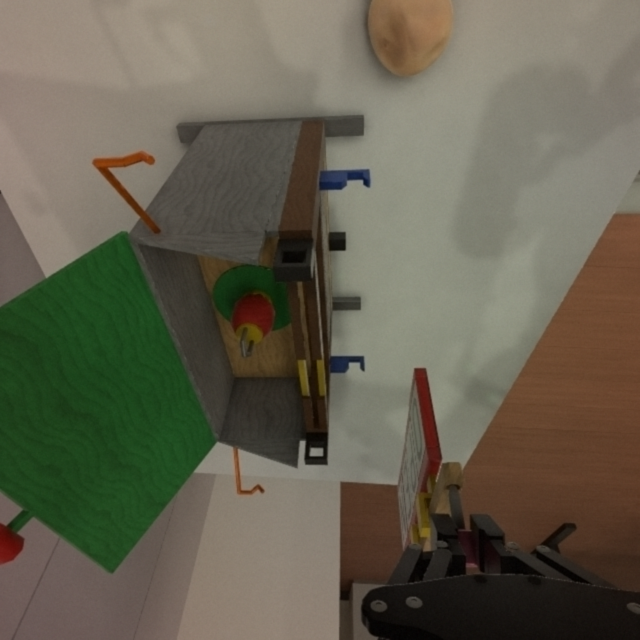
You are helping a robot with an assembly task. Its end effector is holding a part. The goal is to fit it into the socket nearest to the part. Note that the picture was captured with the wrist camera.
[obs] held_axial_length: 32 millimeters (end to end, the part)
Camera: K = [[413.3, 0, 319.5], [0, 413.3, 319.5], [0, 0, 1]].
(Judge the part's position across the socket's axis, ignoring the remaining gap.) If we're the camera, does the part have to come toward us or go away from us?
away from us
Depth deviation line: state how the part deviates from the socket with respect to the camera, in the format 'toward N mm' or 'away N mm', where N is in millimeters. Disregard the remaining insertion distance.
toward 4 mm
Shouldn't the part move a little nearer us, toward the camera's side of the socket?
No
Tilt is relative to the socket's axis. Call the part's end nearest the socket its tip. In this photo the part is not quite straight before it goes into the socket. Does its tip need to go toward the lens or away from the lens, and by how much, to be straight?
Away from the lens, 12°
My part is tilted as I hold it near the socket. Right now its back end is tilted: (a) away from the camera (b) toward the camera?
a
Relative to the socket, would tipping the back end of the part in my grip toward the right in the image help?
Yes
